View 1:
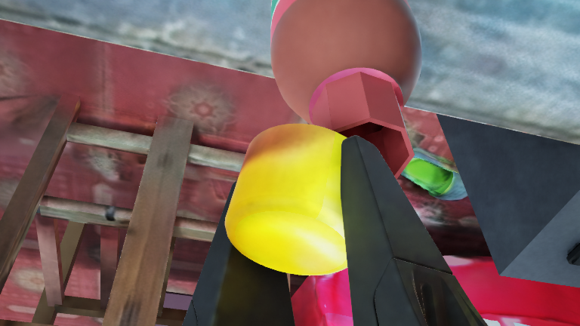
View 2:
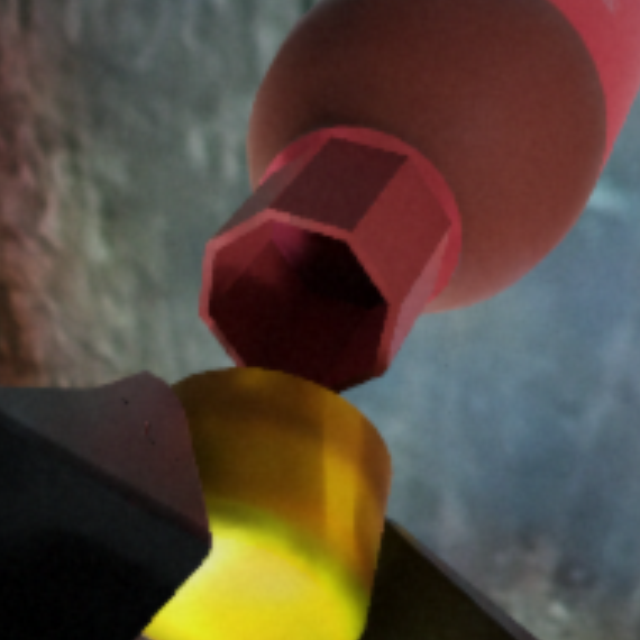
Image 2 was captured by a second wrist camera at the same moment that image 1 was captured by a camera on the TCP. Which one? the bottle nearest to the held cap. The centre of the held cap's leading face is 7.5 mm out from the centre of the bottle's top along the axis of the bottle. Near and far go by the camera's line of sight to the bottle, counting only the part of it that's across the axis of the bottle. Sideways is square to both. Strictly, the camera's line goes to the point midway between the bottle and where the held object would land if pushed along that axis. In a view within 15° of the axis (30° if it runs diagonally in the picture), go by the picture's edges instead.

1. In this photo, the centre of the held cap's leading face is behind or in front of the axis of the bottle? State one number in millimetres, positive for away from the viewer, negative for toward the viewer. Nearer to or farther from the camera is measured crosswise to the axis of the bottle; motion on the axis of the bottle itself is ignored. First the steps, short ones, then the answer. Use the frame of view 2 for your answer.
View 2: leading end at (267, 448), bottle at (293, 309)
View 1: leading end at (308, 162), bottle at (365, 156)
Let g be the gap along the axis, d the offset away from view 2's camera, and s the offset to the right in view 2
s ≈ 7.7 mm
In view 2 it looks 17.1 mm out along the axis: 0.6 g + 0.8 d - 0.03 s = 17.1
In view 1 it looks -1.5 mm out along the axis: 0.68 g - 0.6 d + 0.41 s = -1.5
Solving: g = 7.4 mm, d = 16.1 mm
Answer: 16.1

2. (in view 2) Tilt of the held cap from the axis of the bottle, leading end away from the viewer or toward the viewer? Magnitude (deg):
toward, 4°

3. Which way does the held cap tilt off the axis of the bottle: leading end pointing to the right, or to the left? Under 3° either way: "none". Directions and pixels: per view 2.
left
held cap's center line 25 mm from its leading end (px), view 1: (292, 239)
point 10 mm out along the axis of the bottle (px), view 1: (370, 180)
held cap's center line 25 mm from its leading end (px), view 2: (225, 596)
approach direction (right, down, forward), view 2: [0.48, -0.58, 0.66]
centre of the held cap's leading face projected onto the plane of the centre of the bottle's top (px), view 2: (287, 417)
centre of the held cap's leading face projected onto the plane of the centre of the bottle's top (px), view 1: (307, 144)

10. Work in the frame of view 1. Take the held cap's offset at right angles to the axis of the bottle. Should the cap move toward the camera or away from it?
away
